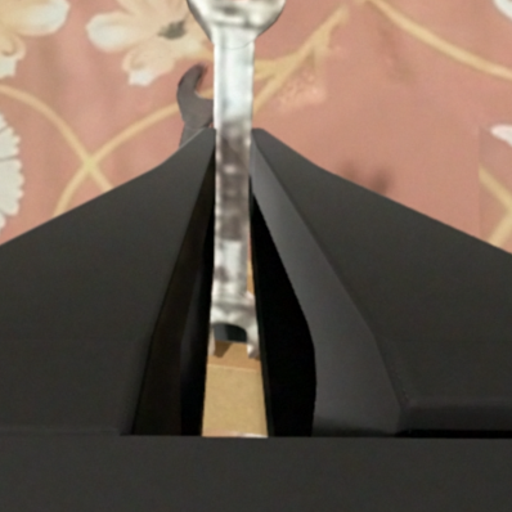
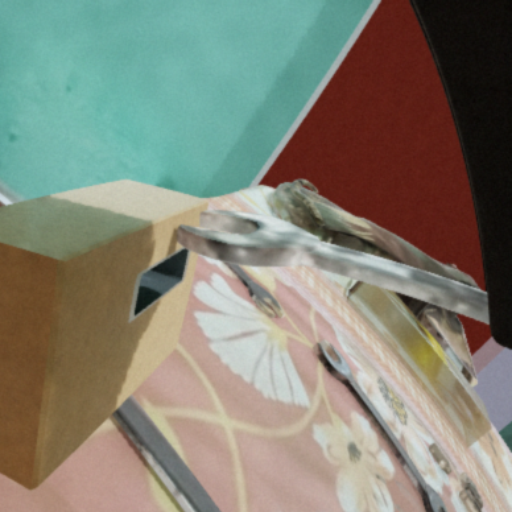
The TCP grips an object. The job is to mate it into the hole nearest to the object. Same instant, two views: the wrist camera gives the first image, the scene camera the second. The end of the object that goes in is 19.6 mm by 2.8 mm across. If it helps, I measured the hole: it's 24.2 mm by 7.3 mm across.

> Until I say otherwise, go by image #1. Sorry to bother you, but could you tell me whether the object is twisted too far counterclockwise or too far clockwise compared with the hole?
Counterclockwise
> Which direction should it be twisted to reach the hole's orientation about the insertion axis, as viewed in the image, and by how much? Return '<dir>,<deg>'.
clockwise,6.5
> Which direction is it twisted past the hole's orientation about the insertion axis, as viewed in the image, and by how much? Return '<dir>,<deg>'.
counterclockwise,6.5
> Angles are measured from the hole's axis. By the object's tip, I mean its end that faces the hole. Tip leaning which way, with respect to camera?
Away from the camera.
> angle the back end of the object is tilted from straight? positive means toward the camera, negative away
+8.9°
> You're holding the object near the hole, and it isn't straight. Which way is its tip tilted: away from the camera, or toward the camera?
away
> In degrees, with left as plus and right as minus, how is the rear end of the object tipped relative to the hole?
-5.0°
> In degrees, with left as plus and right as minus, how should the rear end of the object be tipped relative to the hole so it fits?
+5.0°
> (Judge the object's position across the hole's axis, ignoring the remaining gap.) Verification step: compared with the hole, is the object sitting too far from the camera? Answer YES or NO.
NO
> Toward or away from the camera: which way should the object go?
Away from the camera
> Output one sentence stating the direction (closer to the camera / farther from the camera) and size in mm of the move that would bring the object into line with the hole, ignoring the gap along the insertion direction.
Move it 12 mm farther from the camera.
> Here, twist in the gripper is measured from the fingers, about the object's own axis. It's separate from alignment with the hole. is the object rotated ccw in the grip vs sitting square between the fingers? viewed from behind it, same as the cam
no
